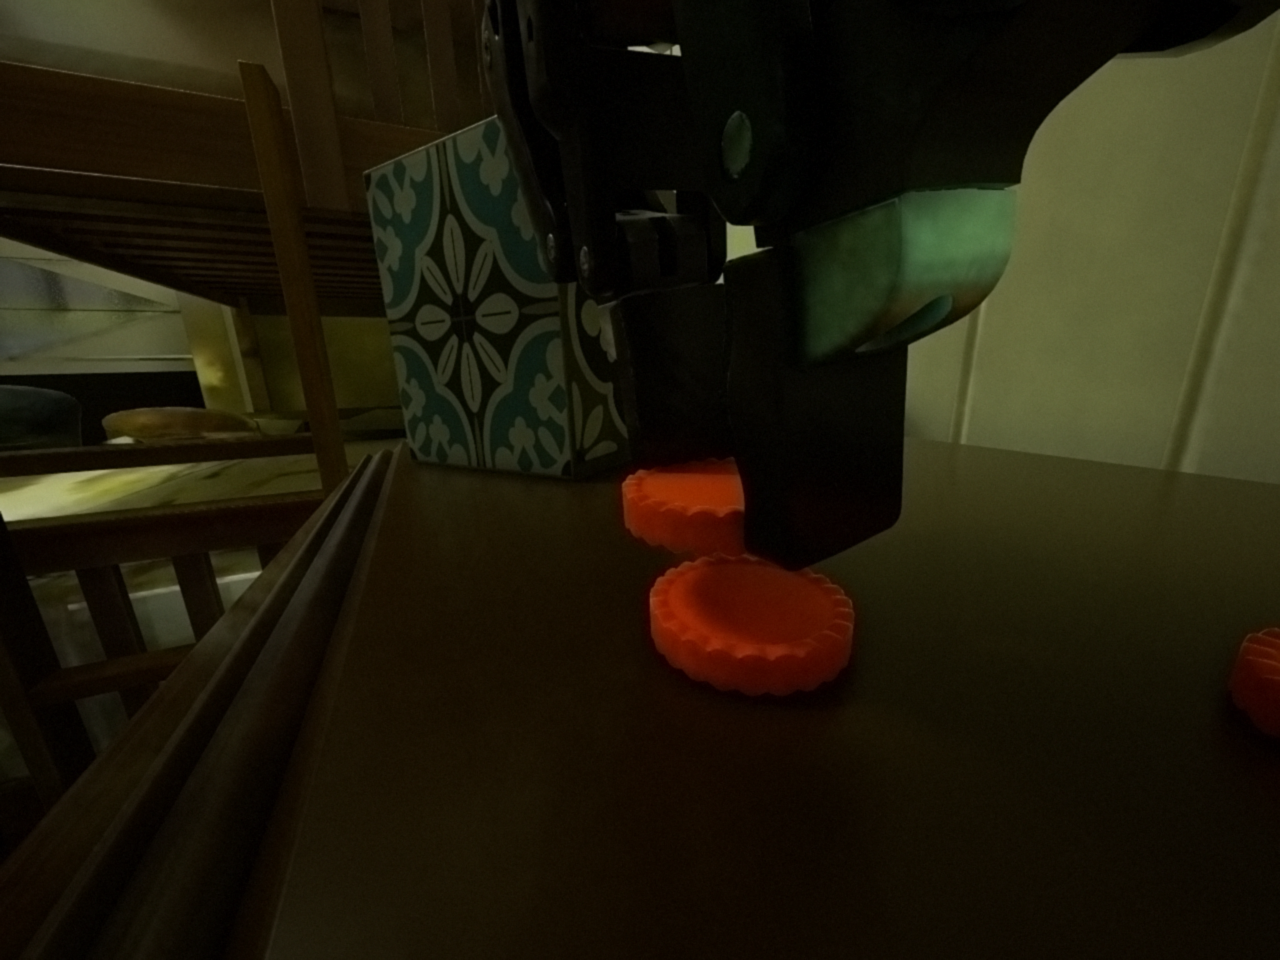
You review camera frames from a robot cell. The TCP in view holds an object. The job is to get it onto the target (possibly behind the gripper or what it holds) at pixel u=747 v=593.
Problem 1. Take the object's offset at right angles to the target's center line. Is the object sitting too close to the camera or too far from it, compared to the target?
Too far
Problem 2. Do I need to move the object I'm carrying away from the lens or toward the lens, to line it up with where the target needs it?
I need to move it toward the lens.
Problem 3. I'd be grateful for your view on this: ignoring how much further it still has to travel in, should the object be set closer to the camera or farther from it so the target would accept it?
closer
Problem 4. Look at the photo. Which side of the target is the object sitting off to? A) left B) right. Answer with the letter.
A
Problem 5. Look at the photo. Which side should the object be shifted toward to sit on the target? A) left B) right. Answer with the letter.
B
